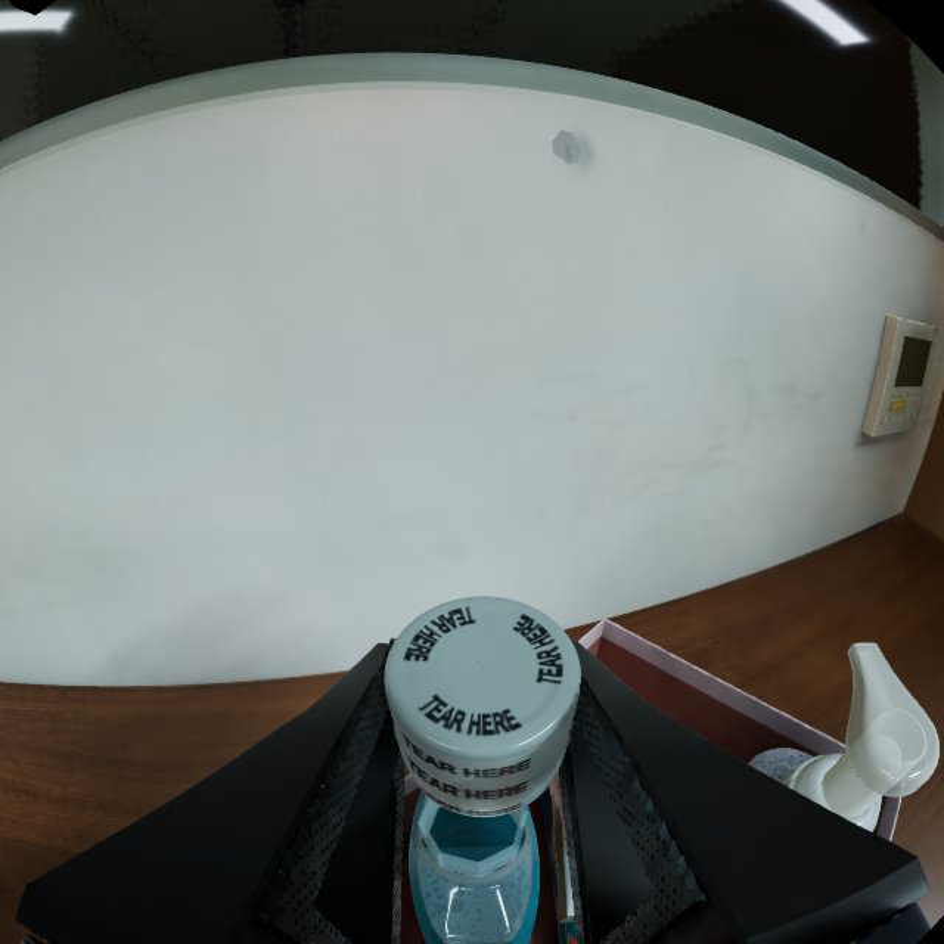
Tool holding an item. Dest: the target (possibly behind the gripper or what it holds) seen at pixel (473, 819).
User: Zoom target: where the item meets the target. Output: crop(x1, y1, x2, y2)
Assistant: crop(310, 580, 640, 910)
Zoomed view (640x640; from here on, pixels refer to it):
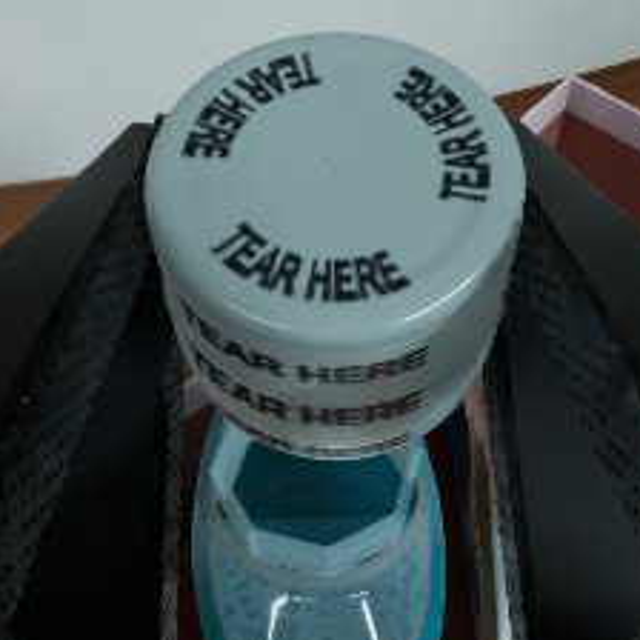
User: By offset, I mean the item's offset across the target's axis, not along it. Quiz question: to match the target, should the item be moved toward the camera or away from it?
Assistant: Toward it
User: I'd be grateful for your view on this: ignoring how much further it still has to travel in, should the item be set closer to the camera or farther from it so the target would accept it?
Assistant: closer
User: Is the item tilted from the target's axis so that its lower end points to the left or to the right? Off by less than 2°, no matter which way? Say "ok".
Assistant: ok
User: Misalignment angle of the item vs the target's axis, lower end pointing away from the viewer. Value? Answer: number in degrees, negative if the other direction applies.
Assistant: +5.8
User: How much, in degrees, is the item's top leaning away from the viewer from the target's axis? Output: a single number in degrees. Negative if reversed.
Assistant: -5.8
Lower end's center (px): [336, 326]
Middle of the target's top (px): [316, 464]
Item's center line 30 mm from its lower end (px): [335, 181]
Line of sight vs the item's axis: 23.7°
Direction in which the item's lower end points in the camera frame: [0.02, 0.84, 0.55]
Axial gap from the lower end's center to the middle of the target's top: 27 mm
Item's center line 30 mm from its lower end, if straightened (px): [339, 153]
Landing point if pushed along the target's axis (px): [334, 421]
